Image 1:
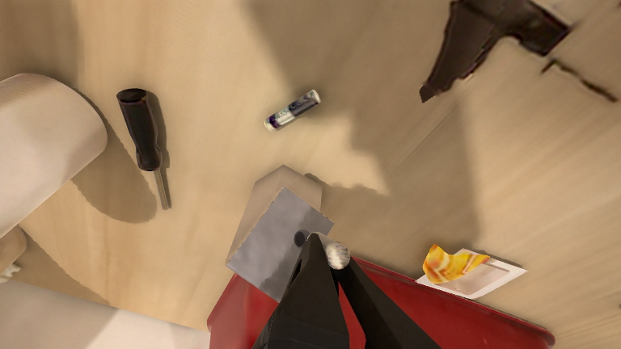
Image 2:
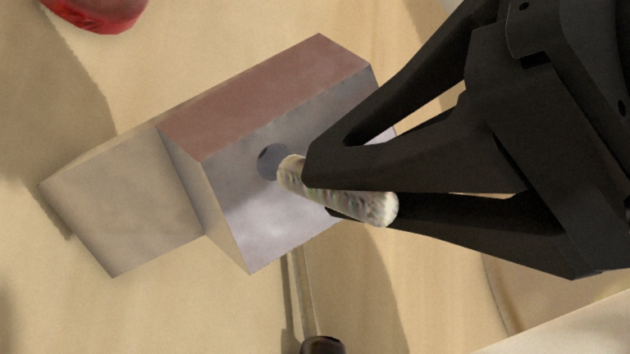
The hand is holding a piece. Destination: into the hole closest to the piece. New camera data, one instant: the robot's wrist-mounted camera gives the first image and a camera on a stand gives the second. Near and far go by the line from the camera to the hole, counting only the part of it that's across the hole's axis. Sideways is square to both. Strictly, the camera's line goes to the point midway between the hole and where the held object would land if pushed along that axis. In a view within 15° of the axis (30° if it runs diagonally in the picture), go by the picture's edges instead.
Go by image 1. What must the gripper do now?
Swing the piece's tail end 9° toward the top of the picture and 4° to the far side, pivoting on its leading end. Move the piece 0.001 m toward the top of the picture and 0.003 m to the near side. Then push it straight in.
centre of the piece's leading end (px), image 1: [315, 240]
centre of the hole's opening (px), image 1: [302, 238]
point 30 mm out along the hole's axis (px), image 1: [317, 238]
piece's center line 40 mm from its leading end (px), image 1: [336, 255]
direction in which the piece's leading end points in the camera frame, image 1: [-0.21, 0.07, 0.98]
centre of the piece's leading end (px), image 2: [289, 171]
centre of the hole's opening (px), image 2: [274, 162]
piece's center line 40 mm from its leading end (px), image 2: [374, 205]
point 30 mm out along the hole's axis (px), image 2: [321, 198]
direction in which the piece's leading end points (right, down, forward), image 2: [-0.56, -0.22, 0.80]
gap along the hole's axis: 0.014 m
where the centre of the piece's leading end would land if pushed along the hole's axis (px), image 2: [267, 154]
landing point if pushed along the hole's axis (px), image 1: [308, 240]
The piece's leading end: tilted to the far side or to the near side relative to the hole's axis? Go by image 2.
near side
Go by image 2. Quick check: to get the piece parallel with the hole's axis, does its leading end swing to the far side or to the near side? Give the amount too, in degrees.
far side, 3°
